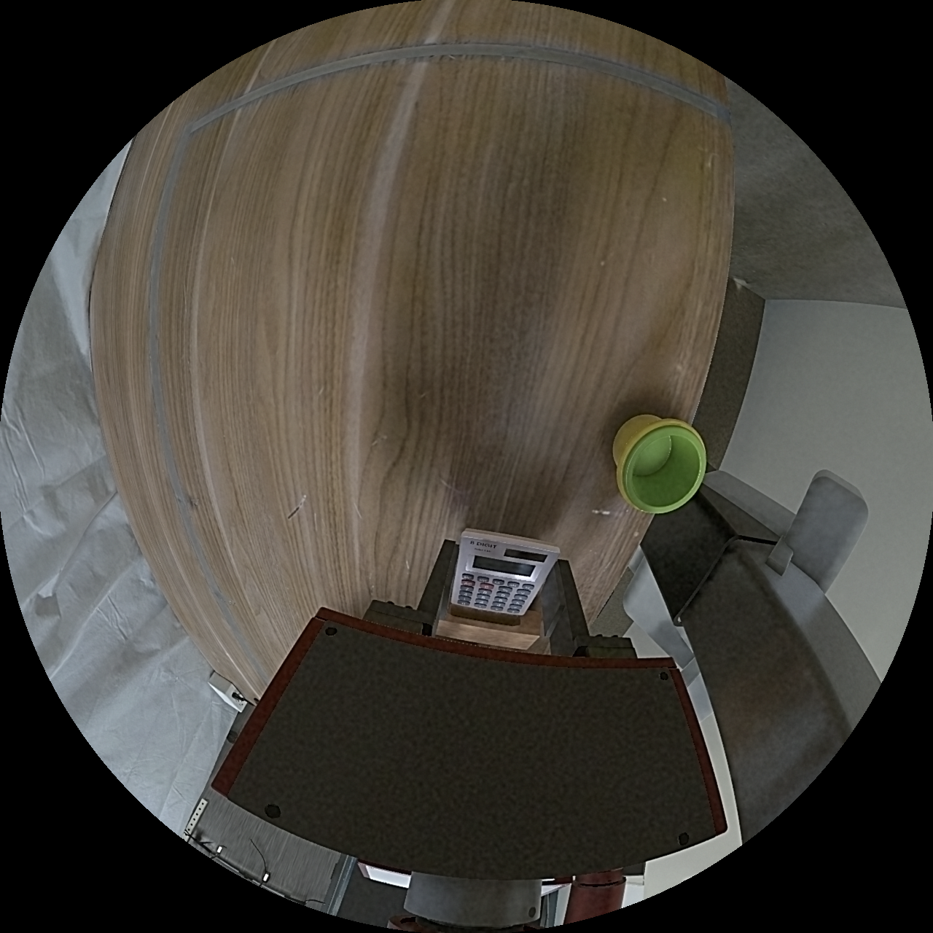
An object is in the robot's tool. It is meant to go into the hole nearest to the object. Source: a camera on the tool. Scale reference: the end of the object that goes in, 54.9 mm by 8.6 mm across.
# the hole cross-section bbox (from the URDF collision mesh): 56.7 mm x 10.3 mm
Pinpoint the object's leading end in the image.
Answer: [487, 607]

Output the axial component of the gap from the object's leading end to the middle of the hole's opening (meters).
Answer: 0.0082 m

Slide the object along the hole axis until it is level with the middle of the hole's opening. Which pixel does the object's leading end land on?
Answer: [486, 610]

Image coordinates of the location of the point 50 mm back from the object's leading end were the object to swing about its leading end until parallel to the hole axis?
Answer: [497, 578]

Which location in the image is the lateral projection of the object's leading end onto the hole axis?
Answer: [485, 611]

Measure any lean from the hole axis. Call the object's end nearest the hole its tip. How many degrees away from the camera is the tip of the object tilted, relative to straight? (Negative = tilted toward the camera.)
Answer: -4.0°

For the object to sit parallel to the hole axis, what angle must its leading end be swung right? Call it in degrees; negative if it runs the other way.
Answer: +0.8

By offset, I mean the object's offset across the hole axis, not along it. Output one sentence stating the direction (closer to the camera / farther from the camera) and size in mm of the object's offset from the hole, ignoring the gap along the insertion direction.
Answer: The object is 4.2 mm farther from the camera.

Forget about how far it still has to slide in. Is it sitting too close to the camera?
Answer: No

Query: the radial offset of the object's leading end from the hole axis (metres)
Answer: 0.0042 m
